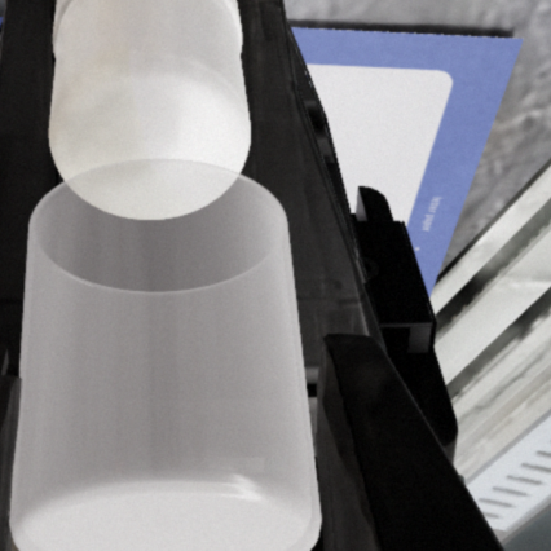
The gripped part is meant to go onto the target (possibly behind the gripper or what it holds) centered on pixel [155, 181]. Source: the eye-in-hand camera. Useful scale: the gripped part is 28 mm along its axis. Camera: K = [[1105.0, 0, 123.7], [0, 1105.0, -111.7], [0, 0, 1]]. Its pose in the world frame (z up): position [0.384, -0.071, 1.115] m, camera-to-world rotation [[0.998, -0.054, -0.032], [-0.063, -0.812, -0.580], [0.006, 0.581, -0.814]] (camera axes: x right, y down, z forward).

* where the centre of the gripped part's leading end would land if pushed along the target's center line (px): [154, 132]
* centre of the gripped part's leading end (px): [157, 231]
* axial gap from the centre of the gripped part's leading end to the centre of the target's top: 12.9 mm
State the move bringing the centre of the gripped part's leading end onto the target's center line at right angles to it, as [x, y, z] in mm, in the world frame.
[-0.2, -8.1, 0.0]
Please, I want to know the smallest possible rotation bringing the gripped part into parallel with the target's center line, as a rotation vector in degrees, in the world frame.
[-7, 1, 0]
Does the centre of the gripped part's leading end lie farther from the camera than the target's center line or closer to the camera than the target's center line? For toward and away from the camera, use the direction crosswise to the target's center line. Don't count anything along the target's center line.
closer
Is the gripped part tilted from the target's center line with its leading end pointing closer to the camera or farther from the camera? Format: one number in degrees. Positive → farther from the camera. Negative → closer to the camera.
-7
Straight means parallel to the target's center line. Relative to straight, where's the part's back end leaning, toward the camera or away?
It's leaning away from the camera.
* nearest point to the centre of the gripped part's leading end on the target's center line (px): [159, 281]
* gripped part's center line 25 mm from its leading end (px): [164, 506]
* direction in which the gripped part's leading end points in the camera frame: [0.00, -0.67, 0.74]
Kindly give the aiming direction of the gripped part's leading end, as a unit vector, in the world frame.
[0.01, 0.12, -0.99]
